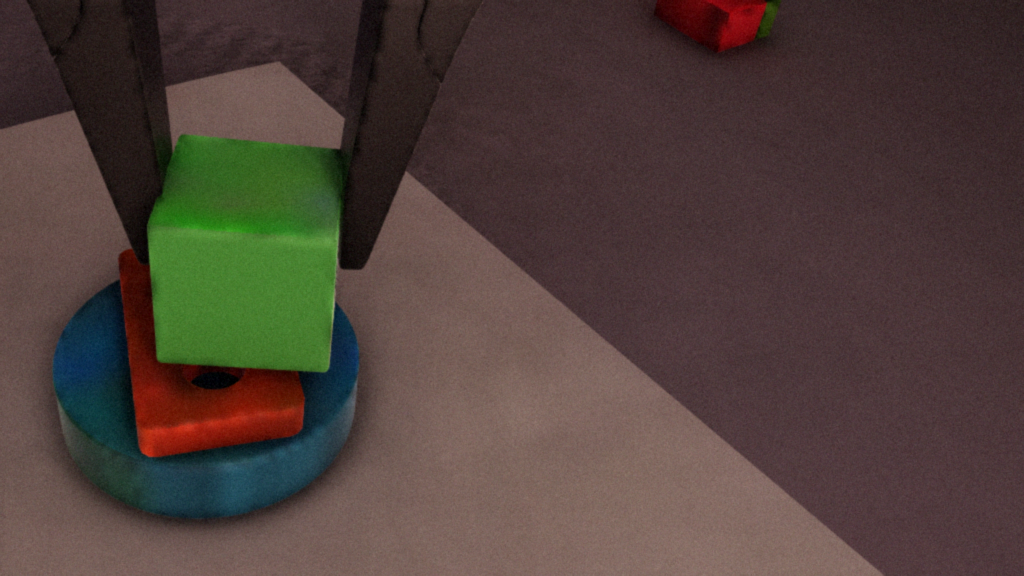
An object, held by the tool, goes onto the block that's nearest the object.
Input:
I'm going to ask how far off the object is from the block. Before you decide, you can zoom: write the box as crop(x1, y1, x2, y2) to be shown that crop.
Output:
crop(70, 80, 530, 540)
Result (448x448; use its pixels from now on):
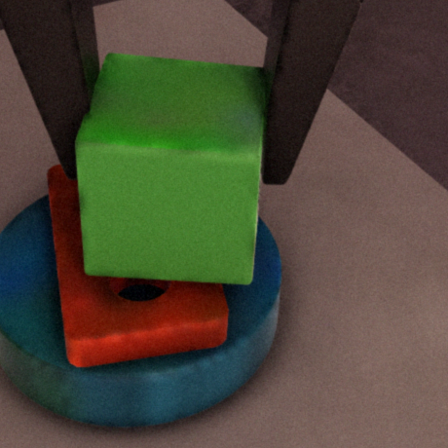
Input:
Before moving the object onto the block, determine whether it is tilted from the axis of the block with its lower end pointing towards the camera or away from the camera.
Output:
Towards
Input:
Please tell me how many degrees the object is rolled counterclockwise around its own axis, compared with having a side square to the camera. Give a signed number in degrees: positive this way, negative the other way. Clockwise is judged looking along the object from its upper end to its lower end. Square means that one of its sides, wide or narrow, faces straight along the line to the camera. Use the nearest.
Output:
-6
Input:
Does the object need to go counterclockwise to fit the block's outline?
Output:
Yes
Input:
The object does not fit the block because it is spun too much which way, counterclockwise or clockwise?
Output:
clockwise
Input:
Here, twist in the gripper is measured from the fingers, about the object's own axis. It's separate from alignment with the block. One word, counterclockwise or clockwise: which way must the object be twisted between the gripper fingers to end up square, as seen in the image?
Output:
counterclockwise
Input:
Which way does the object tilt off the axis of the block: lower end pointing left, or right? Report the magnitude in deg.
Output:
Left, 1°
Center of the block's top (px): (133, 236)
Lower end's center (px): (178, 230)
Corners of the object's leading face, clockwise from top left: (112, 179), (260, 190), (251, 287), (83, 277)
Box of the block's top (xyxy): [44, 151, 232, 343]
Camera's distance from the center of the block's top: 17.7 cm
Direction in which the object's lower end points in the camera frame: [-0.16, 0.79, 0.60]
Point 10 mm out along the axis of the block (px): (131, 193)
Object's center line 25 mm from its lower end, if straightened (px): (178, 117)
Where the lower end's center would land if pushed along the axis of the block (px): (178, 235)
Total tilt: 4°
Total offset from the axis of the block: 7.7 mm
